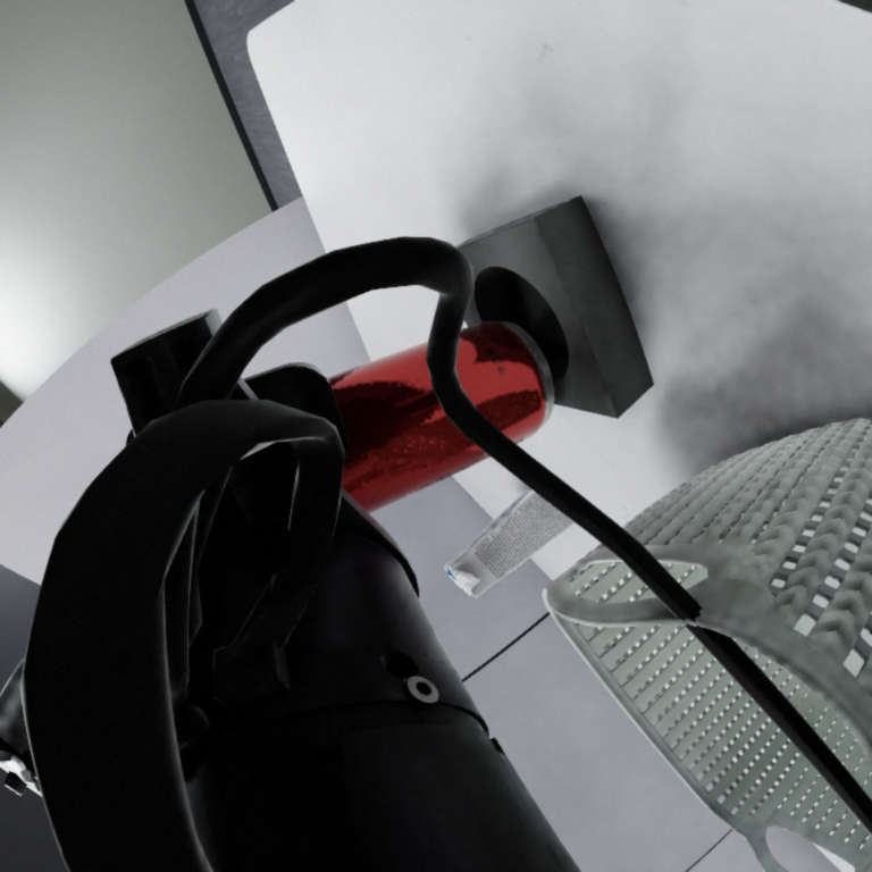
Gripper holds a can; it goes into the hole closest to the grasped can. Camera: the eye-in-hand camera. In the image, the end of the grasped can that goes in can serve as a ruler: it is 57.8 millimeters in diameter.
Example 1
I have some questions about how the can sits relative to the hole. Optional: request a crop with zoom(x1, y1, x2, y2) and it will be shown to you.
zoom(290, 210, 660, 580)
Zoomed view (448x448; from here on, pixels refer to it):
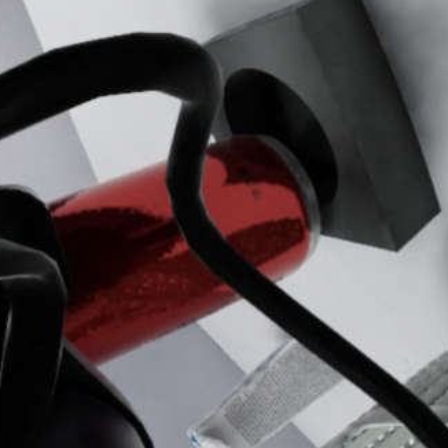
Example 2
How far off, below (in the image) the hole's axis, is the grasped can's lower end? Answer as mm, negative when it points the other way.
18.0
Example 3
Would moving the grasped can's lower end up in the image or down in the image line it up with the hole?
up
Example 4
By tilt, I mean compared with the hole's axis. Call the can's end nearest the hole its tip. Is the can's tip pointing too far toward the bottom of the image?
Yes
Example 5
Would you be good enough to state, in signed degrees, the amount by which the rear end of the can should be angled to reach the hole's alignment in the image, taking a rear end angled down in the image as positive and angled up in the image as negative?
+12°
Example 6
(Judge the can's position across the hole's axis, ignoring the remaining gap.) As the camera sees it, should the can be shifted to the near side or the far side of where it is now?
the near side
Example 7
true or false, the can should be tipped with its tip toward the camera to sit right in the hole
true
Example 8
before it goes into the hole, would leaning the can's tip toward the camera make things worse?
no
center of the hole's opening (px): (276, 141)
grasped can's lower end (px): (277, 199)
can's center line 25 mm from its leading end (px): (224, 221)
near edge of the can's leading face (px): (311, 180)
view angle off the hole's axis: 60°
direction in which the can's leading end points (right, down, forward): [0.87, -0.38, 0.31]
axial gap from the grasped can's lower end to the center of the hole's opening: 7.1 mm
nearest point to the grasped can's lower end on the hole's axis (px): (263, 151)
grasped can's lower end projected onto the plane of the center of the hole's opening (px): (290, 189)
